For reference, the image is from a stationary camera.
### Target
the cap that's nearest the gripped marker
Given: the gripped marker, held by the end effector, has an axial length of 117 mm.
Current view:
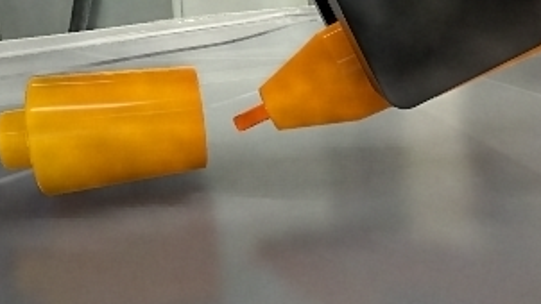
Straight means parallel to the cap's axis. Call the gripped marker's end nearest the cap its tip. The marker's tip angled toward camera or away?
away
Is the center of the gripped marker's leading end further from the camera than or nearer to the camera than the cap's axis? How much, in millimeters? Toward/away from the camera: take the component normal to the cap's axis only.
Unclear from this view: probably between 18 mm nearer and 2 mm nearer. I'd look again from closer, or from another side.
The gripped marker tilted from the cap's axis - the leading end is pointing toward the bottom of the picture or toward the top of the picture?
Down
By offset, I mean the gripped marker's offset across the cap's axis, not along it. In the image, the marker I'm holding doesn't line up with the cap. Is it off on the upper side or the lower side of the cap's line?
lower
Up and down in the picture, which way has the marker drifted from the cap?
Down
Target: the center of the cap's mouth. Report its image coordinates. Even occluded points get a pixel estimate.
(199, 117)
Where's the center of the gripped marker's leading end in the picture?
(236, 124)
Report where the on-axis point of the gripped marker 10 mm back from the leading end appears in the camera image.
(299, 94)
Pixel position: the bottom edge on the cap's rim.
(205, 160)
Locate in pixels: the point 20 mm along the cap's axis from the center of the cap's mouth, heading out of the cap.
(325, 101)
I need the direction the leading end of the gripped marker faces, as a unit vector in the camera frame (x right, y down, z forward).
[-0.88, 0.42, 0.21]
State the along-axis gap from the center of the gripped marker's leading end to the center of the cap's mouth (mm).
5 mm
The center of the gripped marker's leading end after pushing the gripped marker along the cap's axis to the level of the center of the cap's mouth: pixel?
(203, 128)
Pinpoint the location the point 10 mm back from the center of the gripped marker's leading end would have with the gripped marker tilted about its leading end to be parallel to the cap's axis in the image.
(303, 116)
